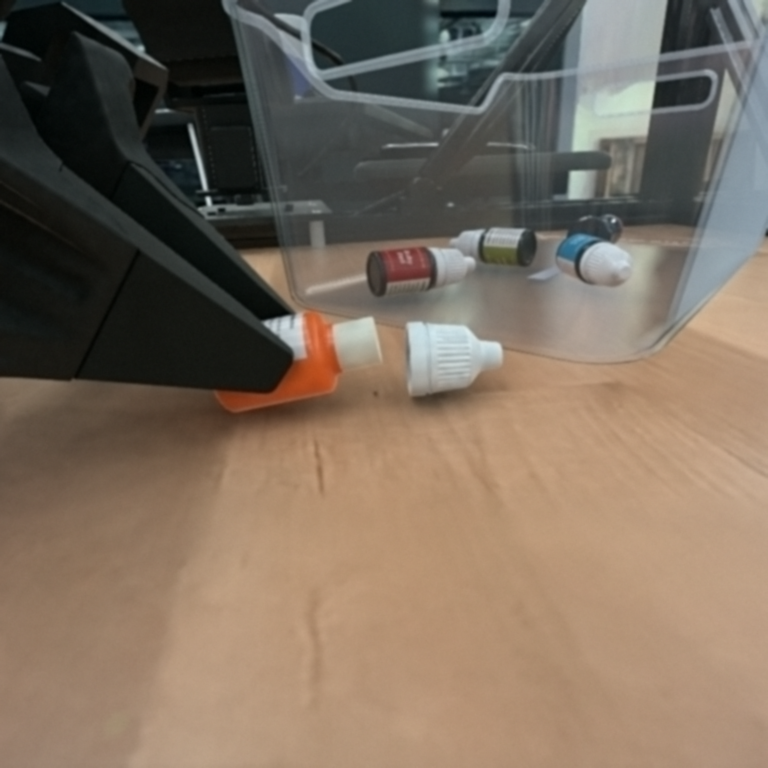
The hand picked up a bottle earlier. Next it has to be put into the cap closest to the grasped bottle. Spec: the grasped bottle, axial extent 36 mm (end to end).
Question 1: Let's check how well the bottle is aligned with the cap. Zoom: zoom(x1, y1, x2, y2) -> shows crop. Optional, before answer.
zoom(260, 250, 440, 430)
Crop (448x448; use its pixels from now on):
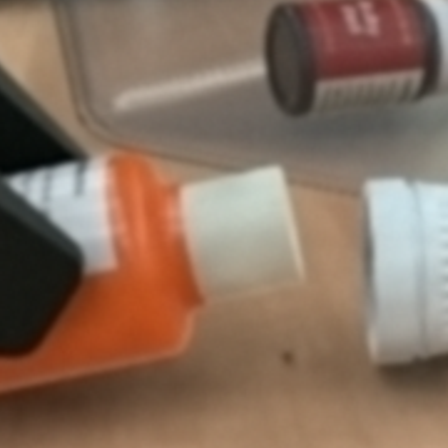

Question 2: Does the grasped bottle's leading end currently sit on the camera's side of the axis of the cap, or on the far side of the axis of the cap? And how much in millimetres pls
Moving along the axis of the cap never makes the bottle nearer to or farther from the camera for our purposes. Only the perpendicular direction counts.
Can't tell exactly from this view: somewhere between 11.0 mm to the camera's side and 4.0 mm to the far side. A closer look or another angle would help.

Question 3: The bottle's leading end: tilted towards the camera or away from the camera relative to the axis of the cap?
Towards

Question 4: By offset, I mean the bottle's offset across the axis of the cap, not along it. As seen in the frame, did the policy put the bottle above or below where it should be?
Above

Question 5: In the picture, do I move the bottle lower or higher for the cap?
Move it lower in the picture.

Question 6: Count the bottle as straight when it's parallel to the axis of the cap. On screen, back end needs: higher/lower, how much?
Higher, 9°

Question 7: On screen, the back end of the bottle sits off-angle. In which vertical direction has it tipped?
Down
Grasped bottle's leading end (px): (291, 224)
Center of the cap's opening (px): (369, 272)
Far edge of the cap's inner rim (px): (364, 271)
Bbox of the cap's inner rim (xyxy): [363, 195, 375, 348]
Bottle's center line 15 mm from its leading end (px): (130, 258)
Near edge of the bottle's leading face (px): (287, 223)
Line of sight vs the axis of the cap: 86 degrees
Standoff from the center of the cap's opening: 7.1 mm
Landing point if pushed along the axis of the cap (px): (369, 220)
